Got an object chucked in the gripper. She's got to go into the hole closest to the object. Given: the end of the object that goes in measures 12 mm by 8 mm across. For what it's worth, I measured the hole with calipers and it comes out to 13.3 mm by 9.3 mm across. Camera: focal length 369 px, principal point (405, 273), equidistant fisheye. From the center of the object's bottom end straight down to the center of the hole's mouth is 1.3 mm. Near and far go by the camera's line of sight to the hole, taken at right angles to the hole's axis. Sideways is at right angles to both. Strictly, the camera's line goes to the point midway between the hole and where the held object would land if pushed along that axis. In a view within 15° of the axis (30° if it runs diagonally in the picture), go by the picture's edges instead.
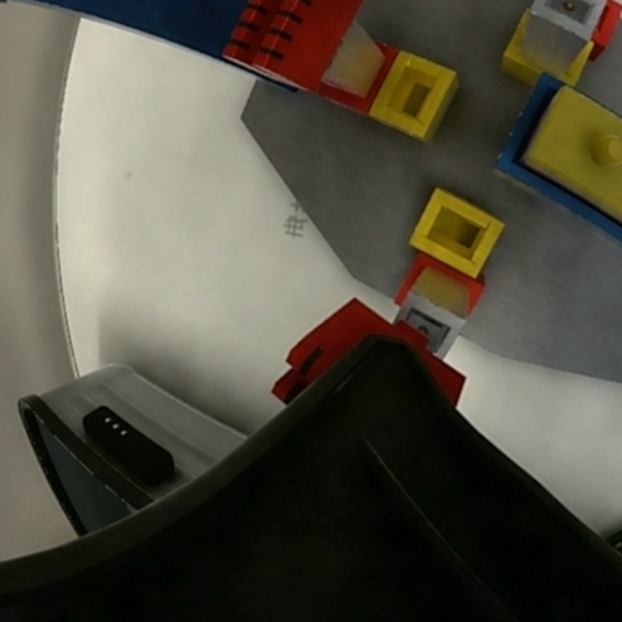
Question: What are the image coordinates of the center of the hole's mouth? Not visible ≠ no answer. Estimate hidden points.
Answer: (424, 330)
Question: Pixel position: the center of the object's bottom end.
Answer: (413, 332)
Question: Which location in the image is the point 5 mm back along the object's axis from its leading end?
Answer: (408, 338)
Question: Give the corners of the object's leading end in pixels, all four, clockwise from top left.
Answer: (403, 316), (431, 336), (423, 347), (395, 327)
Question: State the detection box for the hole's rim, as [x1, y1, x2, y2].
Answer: [399, 308, 449, 352]
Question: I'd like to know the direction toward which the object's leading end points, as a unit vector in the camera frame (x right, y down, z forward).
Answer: [0.31, -0.28, 0.91]
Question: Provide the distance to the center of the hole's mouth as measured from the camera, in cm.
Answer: 12.8 cm
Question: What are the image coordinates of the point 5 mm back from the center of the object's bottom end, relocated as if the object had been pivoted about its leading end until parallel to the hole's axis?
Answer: (410, 337)
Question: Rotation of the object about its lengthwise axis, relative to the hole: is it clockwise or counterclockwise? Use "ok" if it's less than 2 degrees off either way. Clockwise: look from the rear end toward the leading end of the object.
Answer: clockwise
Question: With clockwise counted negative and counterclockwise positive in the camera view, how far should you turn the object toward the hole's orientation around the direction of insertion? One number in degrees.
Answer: +6°
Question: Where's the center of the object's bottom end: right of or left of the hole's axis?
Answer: left
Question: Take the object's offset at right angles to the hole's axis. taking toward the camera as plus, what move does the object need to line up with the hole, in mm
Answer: +1.6 mm
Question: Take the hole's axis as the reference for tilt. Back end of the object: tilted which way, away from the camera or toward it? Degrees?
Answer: Away from the camera, 7°
